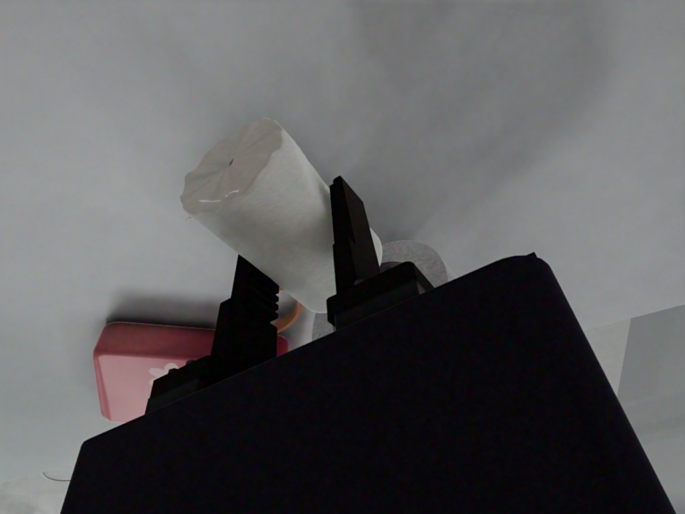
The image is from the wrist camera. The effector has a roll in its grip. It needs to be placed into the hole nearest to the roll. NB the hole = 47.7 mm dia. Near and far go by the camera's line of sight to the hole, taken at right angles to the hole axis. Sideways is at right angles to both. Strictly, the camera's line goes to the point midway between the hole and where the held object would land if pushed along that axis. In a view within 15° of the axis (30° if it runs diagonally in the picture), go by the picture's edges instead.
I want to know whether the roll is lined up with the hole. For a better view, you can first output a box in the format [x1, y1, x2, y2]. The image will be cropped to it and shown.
[100, 50, 480, 430]
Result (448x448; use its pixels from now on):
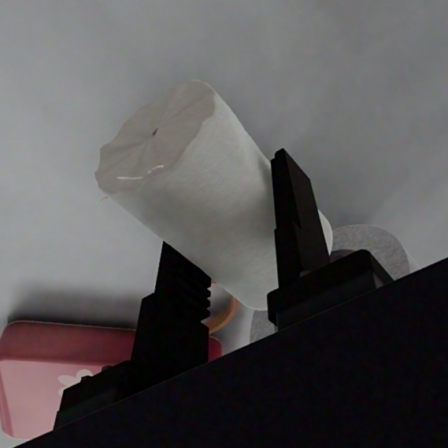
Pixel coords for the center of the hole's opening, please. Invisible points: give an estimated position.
[322, 298]
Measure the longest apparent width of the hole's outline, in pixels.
122 px
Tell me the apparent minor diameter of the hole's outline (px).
80 px
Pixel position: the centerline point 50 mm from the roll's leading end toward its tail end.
[191, 171]
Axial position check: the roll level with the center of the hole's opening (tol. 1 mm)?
No
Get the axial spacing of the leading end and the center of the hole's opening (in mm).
27.2 mm
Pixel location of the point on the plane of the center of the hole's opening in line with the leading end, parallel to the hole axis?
[323, 298]
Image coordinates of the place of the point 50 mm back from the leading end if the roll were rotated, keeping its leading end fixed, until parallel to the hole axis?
[187, 166]
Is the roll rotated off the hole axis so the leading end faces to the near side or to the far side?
Far side
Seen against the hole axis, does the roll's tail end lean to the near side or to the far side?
Near side
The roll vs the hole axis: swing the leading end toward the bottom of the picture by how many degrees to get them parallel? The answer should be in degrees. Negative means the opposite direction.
0
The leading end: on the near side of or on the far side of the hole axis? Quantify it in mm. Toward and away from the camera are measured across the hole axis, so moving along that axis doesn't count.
Near side, 0.1 mm
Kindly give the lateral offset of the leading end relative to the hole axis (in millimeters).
0.3 mm
